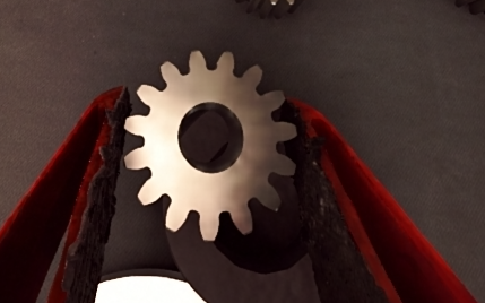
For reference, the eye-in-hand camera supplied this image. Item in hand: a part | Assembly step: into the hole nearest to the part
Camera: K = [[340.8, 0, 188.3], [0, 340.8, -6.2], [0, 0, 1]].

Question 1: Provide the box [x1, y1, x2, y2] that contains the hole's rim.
[200, 134, 321, 273]

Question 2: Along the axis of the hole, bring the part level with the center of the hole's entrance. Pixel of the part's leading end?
[200, 133]

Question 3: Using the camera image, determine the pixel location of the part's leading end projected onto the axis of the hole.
[280, 216]

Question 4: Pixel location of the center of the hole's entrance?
[260, 199]

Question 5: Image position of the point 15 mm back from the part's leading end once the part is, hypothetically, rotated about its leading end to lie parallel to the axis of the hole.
[207, 135]

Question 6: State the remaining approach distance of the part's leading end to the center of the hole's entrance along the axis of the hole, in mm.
Hard to tell when looking along the axis: about 24 to 39 mm. A side view would help.

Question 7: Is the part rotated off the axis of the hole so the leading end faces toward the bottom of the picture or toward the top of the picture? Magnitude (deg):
0°

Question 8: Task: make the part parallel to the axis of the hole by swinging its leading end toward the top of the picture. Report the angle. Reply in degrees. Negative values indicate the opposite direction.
0

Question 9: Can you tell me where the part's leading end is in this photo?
[204, 134]

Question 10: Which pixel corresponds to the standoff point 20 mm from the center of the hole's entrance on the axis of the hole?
[274, 211]

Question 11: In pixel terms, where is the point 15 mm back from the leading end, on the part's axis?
[207, 135]

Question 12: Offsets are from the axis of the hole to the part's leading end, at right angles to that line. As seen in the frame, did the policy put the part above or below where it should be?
Above
